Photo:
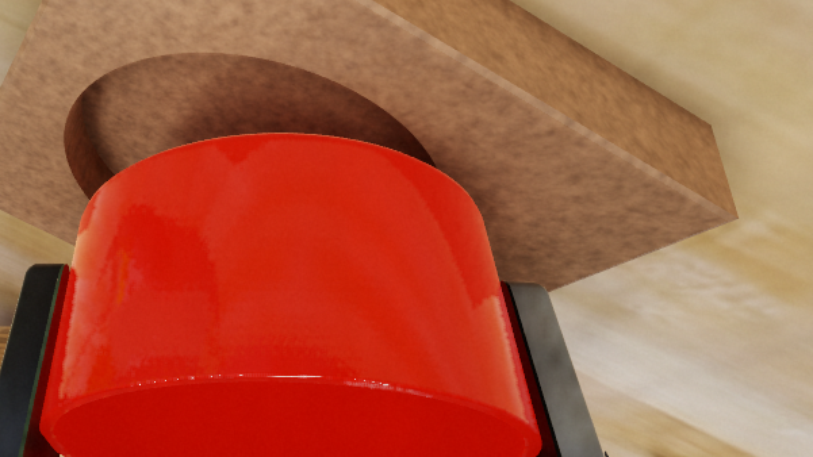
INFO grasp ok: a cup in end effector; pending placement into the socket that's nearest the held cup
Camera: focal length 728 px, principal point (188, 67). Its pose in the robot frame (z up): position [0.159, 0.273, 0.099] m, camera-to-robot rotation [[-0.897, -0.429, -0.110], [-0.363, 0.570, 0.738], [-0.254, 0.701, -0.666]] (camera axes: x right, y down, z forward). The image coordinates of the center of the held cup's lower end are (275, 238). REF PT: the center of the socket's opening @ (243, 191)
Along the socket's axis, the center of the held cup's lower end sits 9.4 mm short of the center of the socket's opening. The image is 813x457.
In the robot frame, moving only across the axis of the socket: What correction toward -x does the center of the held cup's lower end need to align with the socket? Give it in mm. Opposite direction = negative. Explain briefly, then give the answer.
Move to the right ≈ -7.7 mm, along [-0.94, -0.33, 0.00]
Move further from the camera ≈ 1.6 mm, along [-0.33, 0.94, 0.00]
x: -7.7 × -0.94 + 1.6 × -0.33 = 6.7 mm
Answer: -6.7
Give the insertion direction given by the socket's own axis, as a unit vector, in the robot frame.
[0.00, 0.00, -1.00]
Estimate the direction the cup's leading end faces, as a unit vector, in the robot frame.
[0.21, 0.01, -0.98]
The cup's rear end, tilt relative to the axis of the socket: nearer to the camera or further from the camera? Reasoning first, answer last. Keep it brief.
If it were straight, the cup would be seen about 59° from end-on
It's seen about 63° from end-on
Its rear end leans 63 - 59 = 4° further from the camera, so its leading end points nearer to the camera
Answer: Further
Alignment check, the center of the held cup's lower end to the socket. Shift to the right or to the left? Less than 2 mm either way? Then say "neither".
Left
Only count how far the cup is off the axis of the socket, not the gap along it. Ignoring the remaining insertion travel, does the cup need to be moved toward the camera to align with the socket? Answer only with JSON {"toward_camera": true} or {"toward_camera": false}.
{"toward_camera": false}
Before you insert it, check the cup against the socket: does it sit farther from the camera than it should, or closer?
Closer
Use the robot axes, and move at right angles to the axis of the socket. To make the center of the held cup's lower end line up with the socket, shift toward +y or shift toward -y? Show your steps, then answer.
Move to the right ≈ -7.7 mm, along [-0.94, -0.33, 0.00]
Move further from the camera ≈ 1.6 mm, along [-0.33, 0.94, 0.00]
y: -7.7 × -0.33 + 1.6 × 0.94 = 4.0 mm
Answer: +y
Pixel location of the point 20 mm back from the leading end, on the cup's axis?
(278, 351)
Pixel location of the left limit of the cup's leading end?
(82, 226)
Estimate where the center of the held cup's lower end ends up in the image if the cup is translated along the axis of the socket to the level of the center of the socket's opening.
(284, 196)
